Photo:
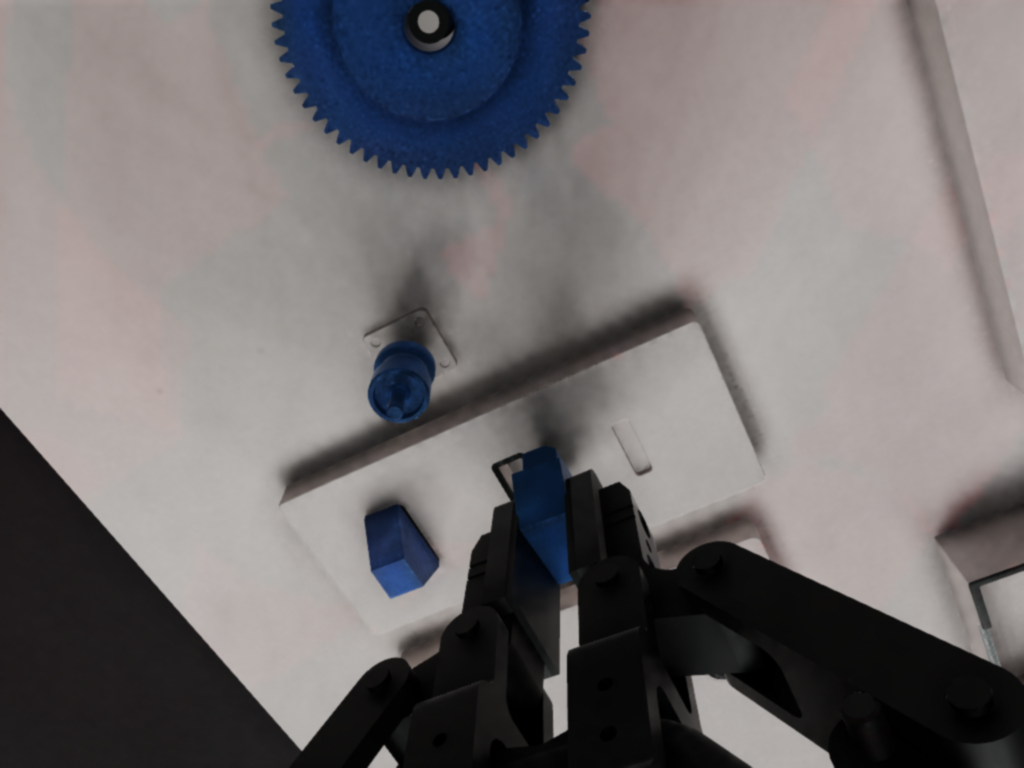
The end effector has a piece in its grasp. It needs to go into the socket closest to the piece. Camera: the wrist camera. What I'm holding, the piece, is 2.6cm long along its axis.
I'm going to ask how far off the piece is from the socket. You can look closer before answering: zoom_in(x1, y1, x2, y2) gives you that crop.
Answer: zoom_in(420, 370, 680, 630)
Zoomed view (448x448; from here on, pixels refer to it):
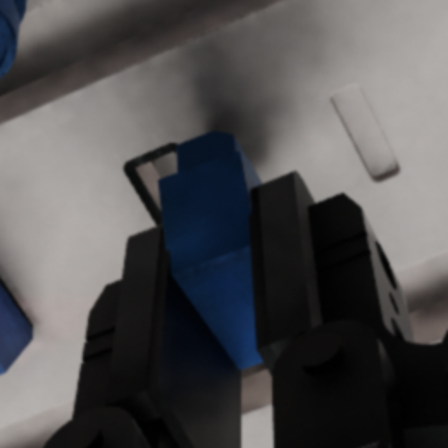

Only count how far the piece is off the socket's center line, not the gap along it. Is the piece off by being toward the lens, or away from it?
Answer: Toward the lens, 7.8 mm.

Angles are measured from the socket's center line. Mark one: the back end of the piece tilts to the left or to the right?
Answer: right

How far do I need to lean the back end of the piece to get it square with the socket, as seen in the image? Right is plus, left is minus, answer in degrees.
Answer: -2°

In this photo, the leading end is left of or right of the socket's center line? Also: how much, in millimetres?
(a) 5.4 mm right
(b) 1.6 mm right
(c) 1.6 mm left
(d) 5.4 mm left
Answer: a

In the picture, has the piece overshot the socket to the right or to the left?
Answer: It has overshot to the right.

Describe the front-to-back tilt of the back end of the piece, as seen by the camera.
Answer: Leaning away from the camera

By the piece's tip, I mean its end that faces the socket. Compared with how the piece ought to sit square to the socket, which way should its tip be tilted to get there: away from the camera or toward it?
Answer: Away from the camera
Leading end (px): [225, 174]
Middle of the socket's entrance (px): [191, 203]
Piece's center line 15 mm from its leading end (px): [237, 249]
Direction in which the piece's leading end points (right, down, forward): [-0.06, -0.59, 0.81]
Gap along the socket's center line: 5.0 mm
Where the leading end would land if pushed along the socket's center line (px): [224, 155]
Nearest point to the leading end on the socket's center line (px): [192, 222]
